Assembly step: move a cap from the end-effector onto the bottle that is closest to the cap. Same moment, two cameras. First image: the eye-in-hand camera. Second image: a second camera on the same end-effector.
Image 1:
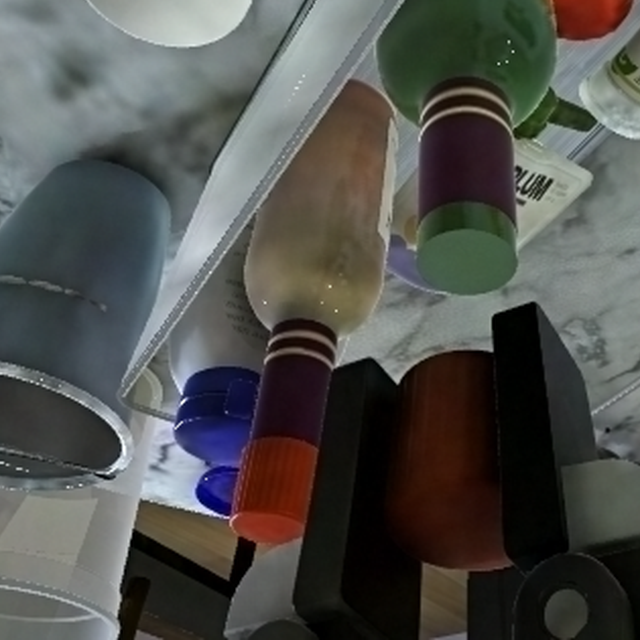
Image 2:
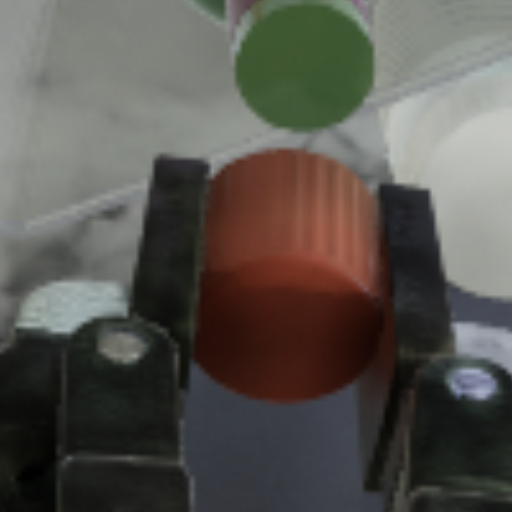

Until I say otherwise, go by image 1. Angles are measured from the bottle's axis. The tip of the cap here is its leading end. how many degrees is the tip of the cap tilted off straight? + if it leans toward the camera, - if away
-8°

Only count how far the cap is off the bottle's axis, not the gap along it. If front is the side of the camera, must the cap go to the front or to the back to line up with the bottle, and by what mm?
To the back, 7.9 mm.

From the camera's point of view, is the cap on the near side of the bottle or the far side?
The near side.
